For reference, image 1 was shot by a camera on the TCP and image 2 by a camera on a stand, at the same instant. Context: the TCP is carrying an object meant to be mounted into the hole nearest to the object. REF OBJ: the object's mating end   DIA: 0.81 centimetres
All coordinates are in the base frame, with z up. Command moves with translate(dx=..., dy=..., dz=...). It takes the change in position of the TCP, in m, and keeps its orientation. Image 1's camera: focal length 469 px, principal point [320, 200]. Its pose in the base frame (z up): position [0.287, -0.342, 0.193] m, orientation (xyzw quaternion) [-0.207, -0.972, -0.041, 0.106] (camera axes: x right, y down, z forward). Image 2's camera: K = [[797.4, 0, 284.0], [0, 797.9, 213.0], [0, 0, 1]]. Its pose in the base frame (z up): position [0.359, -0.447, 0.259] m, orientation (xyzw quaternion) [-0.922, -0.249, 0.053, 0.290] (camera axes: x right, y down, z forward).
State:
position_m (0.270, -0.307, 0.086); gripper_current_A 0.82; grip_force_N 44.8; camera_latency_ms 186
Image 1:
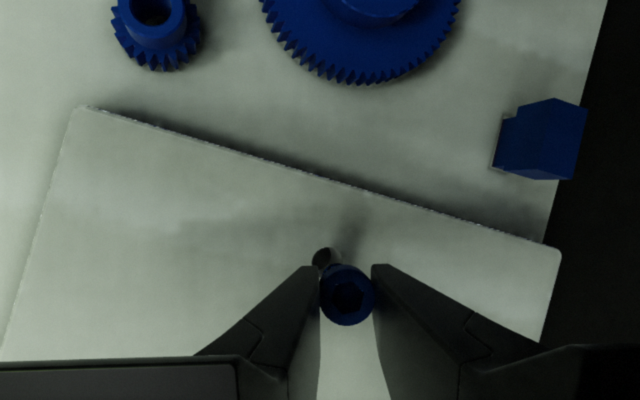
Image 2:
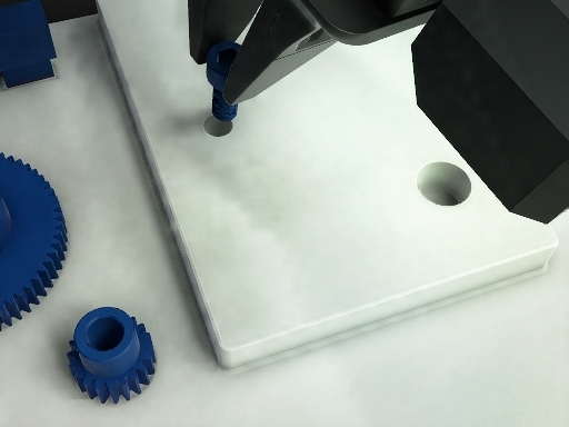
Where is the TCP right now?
(0.270, -0.307, 0.086)
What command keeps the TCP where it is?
translate(dx=0.000, dy=0.000, dz=0.000)
